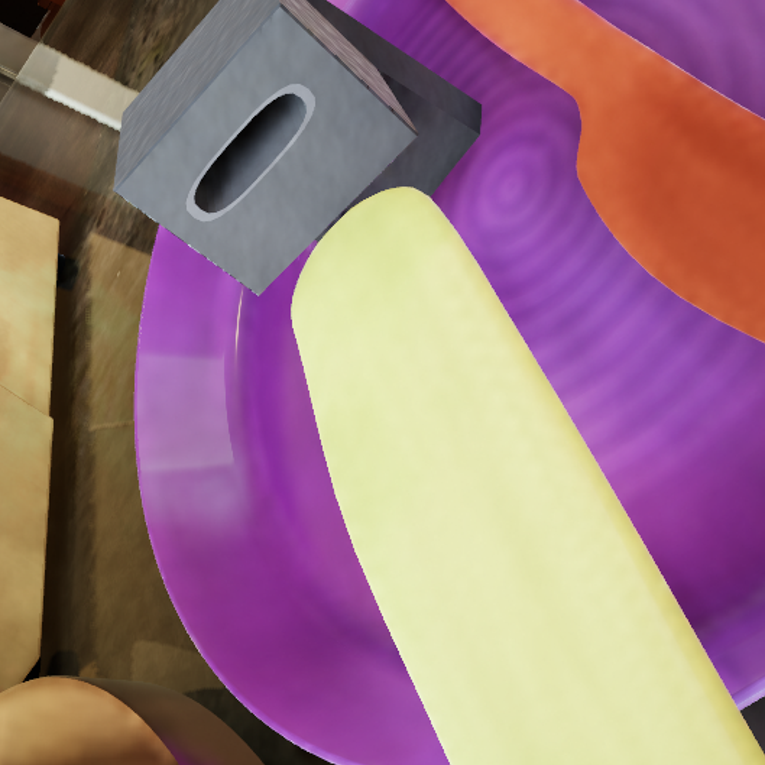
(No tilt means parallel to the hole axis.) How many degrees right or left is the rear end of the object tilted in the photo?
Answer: 3° right.
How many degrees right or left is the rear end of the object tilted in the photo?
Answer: 3° right.
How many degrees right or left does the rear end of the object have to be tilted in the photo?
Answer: 3° left.
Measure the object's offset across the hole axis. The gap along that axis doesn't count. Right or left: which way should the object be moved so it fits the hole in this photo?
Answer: left
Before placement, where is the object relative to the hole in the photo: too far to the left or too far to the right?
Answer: It's too far to the right.
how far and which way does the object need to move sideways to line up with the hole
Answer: 8.1 mm left
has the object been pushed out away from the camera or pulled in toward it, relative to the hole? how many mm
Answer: pulled in toward the camera, 2.0 mm
